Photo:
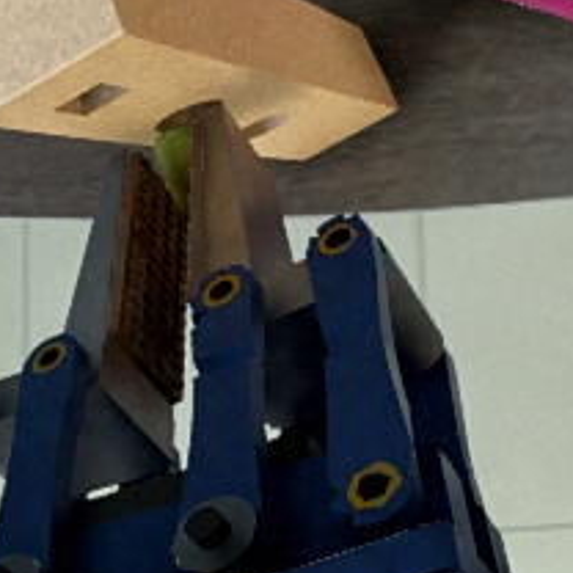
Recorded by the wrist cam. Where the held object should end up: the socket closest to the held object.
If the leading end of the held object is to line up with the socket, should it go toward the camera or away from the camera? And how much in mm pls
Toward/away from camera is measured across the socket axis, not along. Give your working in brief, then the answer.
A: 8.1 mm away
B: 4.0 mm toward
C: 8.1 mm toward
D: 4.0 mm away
Leading end at (180, 132), socket at (189, 116)
Gap along the axis ≈ 1.3 mm
Pushed straight in, it lands at (178, 126)
Its miss has a component of 5.1 px away from the camera
Scale that way ≈ 1.26 px/mm
Offset = 5.1 / 1.26 = 4.0 mm
Answer: B
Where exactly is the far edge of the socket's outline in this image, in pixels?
(192, 125)
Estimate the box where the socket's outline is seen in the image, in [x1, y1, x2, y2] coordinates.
[154, 99, 224, 133]
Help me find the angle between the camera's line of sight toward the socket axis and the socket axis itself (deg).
75
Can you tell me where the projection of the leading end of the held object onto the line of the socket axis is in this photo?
(191, 122)
